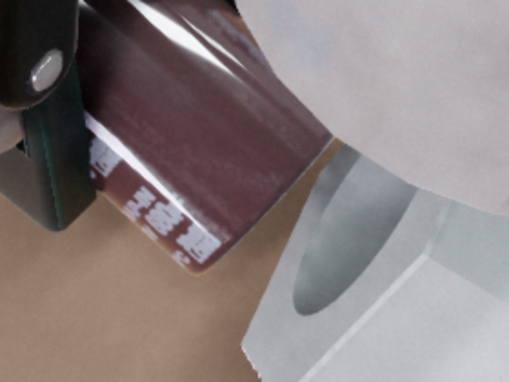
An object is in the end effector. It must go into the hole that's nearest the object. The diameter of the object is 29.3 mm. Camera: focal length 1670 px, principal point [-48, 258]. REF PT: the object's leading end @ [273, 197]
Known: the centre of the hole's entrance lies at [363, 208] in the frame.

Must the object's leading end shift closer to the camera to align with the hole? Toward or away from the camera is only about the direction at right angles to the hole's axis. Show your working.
Leading end at [273, 197], hole at [363, 208]
Gap along the axis ≈ 7.7 mm
Pushed straight in, it lands at [322, 227]
Its miss has a component of 24.7 px farther from the camera
Scale that way ≈ 2.13 px/mm
Offset = 24.7 / 2.13 = 11.6 mm
So: Yes
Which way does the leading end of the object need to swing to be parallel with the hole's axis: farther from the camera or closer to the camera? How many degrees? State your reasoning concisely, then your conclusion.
If it were straight, the object would be seen about 77° from end-on
It's seen about 87° from end-on
Its back end leans 87 - 77 = 10° farther from the camera, so its leading end points closer to the camera
So: Farther, 10 deg
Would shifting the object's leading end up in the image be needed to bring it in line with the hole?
Yes
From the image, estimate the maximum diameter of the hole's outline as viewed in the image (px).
251 px
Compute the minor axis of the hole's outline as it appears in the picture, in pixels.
70 px
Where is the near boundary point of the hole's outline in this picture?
[397, 225]
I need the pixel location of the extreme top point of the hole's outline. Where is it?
[431, 100]
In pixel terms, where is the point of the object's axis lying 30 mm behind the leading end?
[103, 44]
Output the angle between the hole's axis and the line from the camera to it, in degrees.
74 deg
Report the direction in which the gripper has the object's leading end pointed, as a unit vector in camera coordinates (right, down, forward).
[0.74, 0.68, -0.06]
